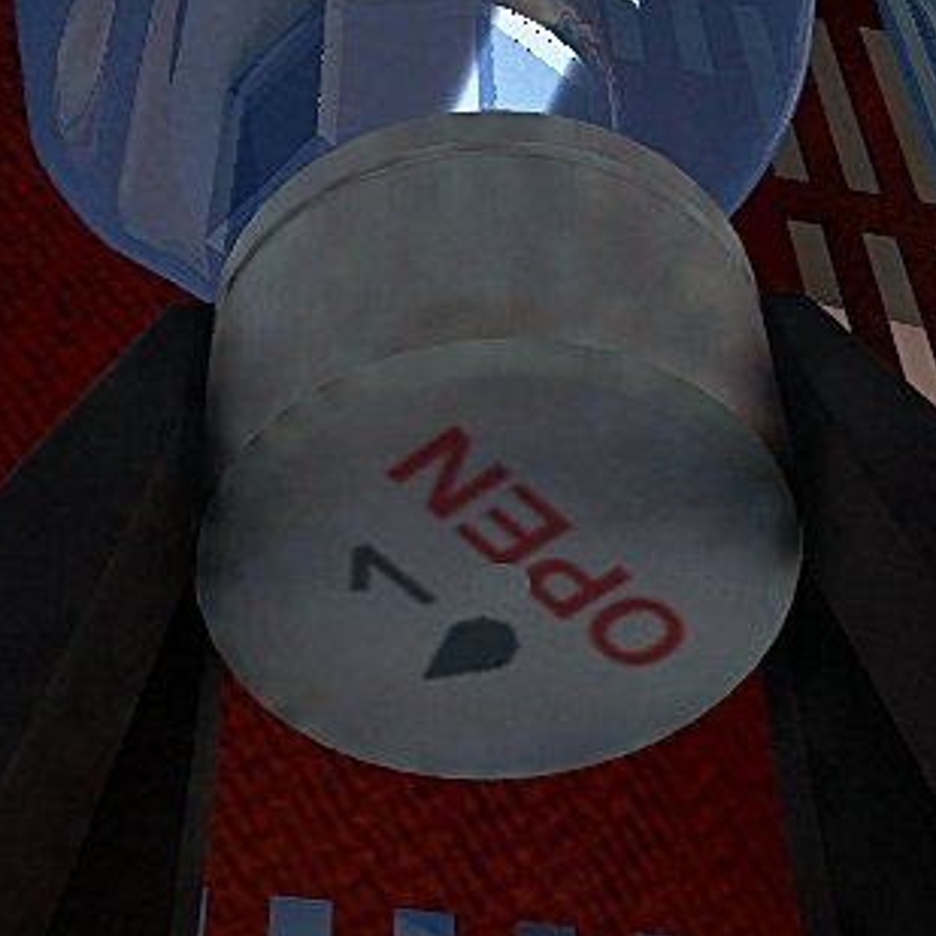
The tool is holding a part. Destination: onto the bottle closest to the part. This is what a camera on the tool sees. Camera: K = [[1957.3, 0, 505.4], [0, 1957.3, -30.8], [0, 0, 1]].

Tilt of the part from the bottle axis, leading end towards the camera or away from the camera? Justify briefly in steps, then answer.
If it were straight, the part would be seen about 42° from end-on
It's seen about 39° from end-on
Its back end leans 42 - 39 = 3° towards the camera, so its leading end points away from the camera
=> Away
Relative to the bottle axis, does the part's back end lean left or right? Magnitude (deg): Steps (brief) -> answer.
Leading end at (486, 334)
10 mm back along its center line: (493, 452)
If it were straight, that would be at (492, 458)
The difference has a component of 0.8 px right
At about 18.3 px/mm, that's 0.8 / 18.3 = 0.0 mm
Its back end leans asin(0.0 / 10) = 0° that way
=> 0 degrees
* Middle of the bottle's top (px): (421, 295)
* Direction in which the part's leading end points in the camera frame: [-0.05, -0.48, 0.87]
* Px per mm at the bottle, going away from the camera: 12.7
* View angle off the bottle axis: 41 degrees
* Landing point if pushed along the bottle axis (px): (484, 296)
